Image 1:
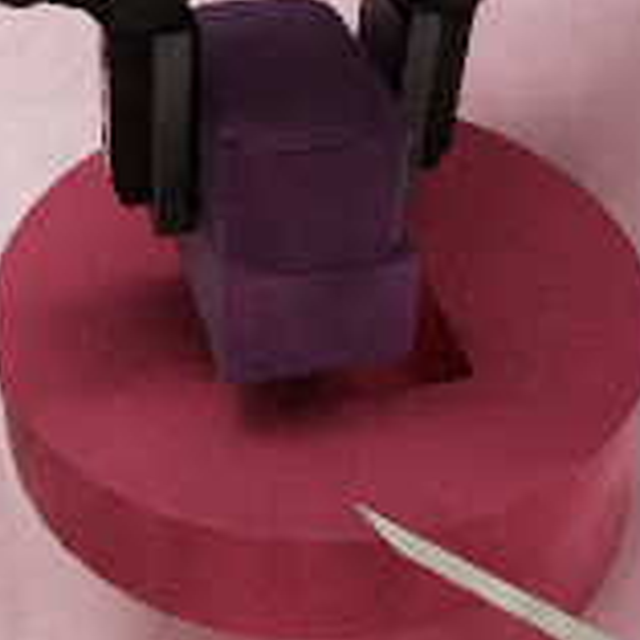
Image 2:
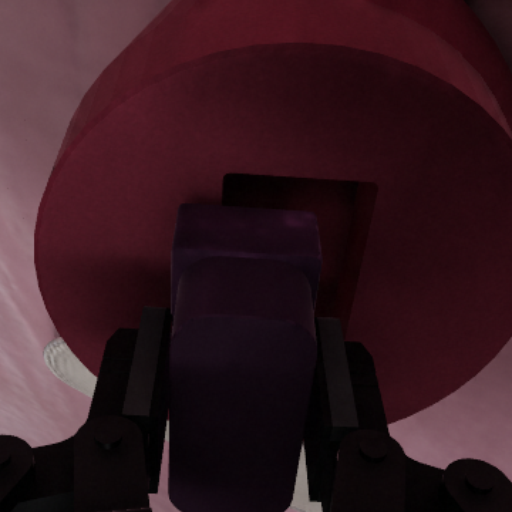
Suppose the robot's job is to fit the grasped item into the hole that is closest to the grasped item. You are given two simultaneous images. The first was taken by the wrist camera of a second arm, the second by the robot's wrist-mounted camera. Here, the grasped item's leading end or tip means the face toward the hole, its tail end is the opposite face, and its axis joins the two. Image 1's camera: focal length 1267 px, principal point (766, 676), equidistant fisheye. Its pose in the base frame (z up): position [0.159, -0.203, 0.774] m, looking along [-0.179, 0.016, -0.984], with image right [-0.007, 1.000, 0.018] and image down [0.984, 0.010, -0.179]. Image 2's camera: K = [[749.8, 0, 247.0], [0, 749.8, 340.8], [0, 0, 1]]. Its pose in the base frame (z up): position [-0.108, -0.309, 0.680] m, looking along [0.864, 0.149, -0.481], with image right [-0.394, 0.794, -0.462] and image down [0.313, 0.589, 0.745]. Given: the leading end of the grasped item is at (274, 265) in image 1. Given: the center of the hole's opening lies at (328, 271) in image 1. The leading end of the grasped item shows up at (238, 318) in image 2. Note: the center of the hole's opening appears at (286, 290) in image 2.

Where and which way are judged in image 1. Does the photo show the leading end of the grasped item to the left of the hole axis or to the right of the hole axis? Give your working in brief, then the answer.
Leading end at (274, 265), hole at (328, 271)
Gap along the axis ≈ 7.0 mm
Pushed straight in, it lands at (273, 295)
Its miss has a component of 53.0 px left
Scale that way ≈ 5.41 px/mm
Offset = 53.0 / 5.41 = 9.8 mm
=> left

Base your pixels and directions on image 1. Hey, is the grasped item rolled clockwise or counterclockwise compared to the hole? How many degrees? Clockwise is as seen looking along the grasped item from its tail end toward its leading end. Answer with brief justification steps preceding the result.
Across its leading end, its midline runs from (188, 279) to (359, 253)
Matched to the hole, that would run from (188, 280) to (359, 253)
So it's rolled about 0°
=> 0°

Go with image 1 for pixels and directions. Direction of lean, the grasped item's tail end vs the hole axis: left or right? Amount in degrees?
2° left

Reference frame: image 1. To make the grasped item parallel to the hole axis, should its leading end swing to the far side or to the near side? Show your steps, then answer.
If it were straight, the grasped item would be seen about 51° from end-on
It's seen about 57° from end-on
Its tail end leans 57 - 51 = 6° to the far side, so its leading end points to the near side
=> far side

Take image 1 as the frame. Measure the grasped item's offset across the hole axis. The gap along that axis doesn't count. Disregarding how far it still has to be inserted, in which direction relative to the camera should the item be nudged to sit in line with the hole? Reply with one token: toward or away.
away
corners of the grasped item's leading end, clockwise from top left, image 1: (159, 192), (315, 171), (413, 355), (226, 388)
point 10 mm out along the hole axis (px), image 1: (332, 228)
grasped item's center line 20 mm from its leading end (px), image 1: (279, 166)
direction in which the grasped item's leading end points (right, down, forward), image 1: [-0.27, 0.62, 0.74]
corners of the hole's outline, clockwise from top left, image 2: (222, 172), (379, 182), (335, 382), (212, 375)
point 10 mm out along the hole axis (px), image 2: (287, 317)
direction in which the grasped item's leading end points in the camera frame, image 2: [0.00, -0.62, 0.78]
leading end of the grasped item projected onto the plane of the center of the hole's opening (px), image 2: (239, 300)

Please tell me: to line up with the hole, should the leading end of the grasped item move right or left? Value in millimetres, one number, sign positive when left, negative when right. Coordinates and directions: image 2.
-11.9

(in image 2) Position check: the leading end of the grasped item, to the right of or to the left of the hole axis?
left

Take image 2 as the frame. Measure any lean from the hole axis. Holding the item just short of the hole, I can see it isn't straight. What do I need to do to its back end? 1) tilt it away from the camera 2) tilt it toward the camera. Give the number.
1
